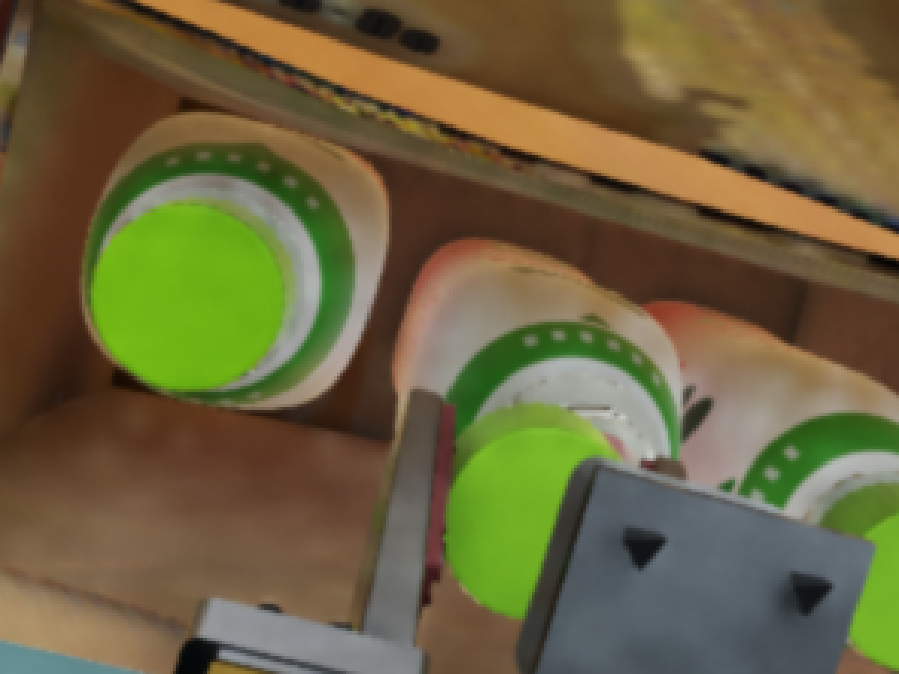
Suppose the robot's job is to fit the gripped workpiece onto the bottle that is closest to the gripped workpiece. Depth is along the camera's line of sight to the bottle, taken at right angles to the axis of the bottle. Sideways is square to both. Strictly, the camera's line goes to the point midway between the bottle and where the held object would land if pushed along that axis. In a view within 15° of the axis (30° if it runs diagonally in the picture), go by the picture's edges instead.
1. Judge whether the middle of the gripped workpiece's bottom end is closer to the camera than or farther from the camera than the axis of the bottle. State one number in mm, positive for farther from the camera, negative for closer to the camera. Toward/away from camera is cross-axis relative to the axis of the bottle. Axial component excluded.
-6.4
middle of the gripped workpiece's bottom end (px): [529, 496]
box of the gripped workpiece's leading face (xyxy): [432, 401, 624, 590]
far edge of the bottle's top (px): [618, 550]
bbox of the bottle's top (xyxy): [516, 418, 656, 557]
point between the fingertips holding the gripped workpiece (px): [533, 469]
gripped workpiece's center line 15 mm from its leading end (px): [540, 523]
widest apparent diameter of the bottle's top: 144 px
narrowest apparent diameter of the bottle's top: 137 px
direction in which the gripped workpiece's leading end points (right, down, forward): [-0.14, -0.10, 0.99]
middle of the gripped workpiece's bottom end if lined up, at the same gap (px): [596, 504]
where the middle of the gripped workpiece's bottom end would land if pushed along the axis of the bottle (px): [523, 481]
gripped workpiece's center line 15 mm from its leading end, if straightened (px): [540, 523]
